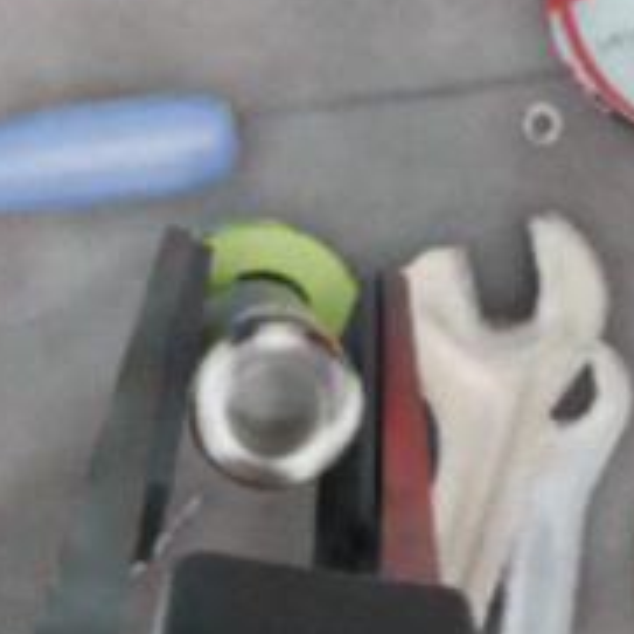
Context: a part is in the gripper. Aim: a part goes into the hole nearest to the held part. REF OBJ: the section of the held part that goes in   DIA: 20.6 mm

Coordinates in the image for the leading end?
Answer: [255, 339]
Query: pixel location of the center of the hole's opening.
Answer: [260, 328]
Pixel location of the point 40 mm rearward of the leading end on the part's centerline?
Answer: [276, 401]
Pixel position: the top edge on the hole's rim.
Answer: [260, 269]
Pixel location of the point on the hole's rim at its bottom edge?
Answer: [260, 385]
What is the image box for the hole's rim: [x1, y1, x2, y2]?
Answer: [201, 270, 319, 384]
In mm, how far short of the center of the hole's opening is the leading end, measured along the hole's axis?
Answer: Can't tell exactly when looking along the axis: roughly 8 to 28 mm. A look from the side would settle it.
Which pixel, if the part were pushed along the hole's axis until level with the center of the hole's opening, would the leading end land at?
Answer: [251, 321]
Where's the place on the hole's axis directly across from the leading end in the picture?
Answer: [266, 346]
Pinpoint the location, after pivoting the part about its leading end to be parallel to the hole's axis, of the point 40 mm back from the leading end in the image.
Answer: [266, 387]
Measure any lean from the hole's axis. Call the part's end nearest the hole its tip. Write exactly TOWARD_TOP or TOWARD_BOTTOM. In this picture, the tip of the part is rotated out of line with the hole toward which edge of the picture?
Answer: TOWARD_TOP
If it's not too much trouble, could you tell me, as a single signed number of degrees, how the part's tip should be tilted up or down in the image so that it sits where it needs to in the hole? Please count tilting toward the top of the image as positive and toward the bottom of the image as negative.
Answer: -3°
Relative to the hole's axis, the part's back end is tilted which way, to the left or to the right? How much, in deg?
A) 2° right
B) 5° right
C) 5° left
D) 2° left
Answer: A
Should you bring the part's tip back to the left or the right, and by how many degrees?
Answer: The right, 2°
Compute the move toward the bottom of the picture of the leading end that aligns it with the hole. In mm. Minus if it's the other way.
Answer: 1.2
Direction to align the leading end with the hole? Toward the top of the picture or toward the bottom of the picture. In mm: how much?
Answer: Down, 1.2 mm
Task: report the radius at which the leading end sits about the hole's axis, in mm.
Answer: 2.1 mm
